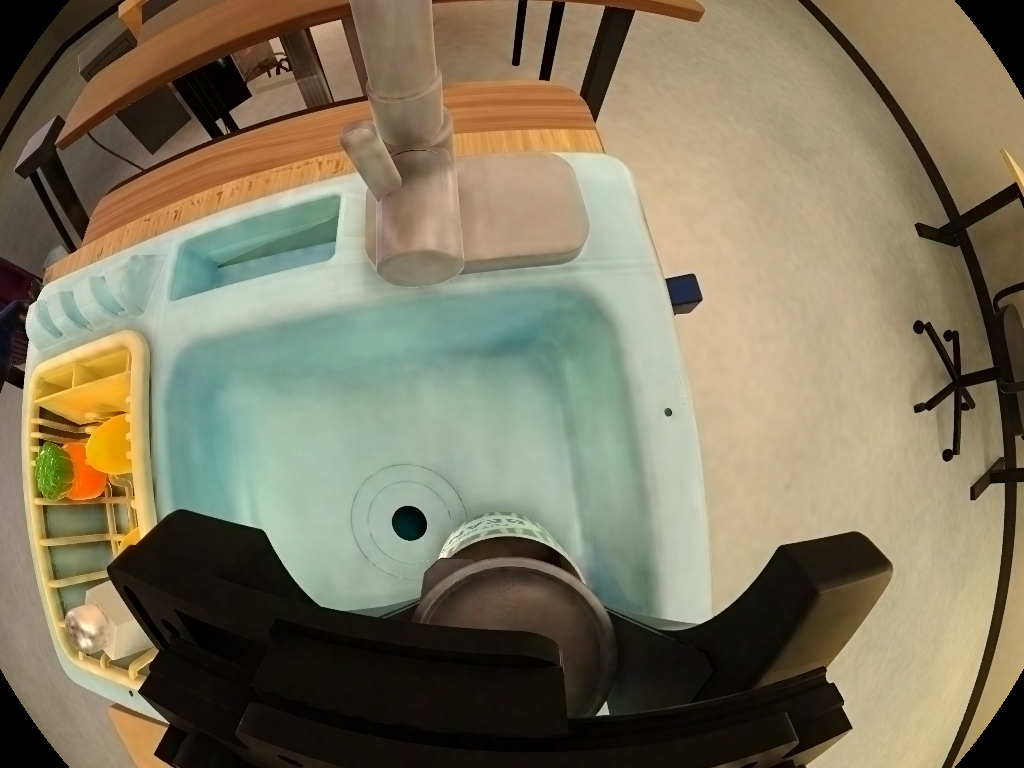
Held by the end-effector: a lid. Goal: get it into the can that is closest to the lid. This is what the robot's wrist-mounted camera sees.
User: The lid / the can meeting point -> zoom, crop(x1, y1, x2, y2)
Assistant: crop(380, 388, 760, 768)
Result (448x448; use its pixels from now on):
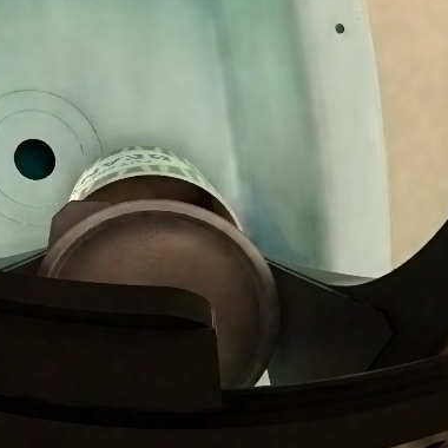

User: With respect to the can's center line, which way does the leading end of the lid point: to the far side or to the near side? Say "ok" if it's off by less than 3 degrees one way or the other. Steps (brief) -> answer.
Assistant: Leading end at [154, 315]
10 mm back along its center line: [153, 318]
If it were straight, that would be at [157, 332]
The difference has a component of 13.1 px to the near side
At about 3.16 px/mm, that's 13.1 / 3.16 = 4.1 mm
Its back end leans asin(4.1 / 10) = 24° that way, so its leading end points to the far side
Answer: far side

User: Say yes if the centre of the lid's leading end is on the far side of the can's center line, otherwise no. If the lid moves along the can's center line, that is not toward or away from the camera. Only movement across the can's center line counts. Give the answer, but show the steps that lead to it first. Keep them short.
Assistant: Leading end at [154, 315], can at [150, 264]
Gap along the axis ≈ 20.9 mm
Pushed straight in, it lands at [149, 285]
Its miss has a component of 20.6 px to the far side
Scale that way ≈ 2.78 px/mm
Offset = 20.6 / 2.78 = 7.4 mm
Answer: yes
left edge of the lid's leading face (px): [51, 325]
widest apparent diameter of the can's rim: 190 px
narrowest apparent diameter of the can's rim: 166 px
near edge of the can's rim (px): [136, 175]
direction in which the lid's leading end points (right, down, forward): [0.00, 0.56, 0.83]
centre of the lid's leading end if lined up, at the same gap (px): [155, 292]
